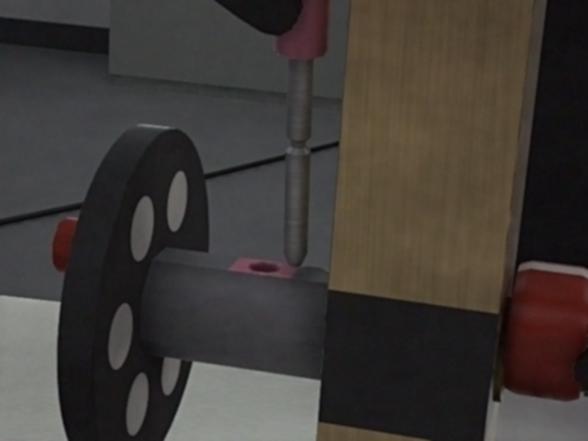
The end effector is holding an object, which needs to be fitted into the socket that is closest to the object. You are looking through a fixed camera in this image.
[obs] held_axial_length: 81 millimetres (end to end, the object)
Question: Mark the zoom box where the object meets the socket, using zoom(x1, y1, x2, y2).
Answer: zoom(200, 140, 380, 320)
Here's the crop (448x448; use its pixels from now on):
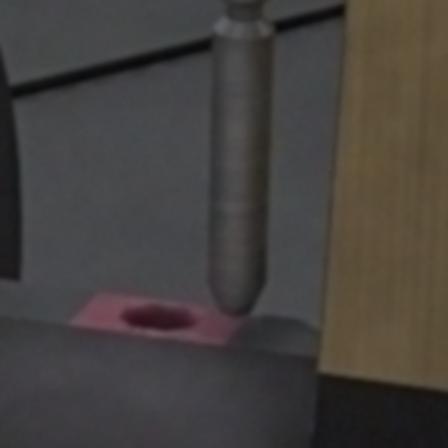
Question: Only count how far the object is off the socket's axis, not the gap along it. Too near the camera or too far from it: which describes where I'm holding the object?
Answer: Too near the camera.
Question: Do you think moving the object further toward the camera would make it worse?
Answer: Yes
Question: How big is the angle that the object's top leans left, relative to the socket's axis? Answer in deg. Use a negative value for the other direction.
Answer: 2
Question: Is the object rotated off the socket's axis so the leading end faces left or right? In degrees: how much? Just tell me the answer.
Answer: right, 2°
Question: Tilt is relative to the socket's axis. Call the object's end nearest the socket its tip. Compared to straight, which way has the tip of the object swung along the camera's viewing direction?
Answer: Away from the camera
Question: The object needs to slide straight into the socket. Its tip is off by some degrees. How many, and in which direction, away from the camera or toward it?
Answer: 7 degrees, away from the camera.
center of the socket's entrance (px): (159, 318)
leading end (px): (235, 312)
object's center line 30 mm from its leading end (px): (243, 32)
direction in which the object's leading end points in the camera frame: [-0.03, 0.91, 0.41]
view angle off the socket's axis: 71°
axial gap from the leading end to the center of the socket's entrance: 2.4 mm
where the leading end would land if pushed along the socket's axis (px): (234, 334)
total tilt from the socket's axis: 7°
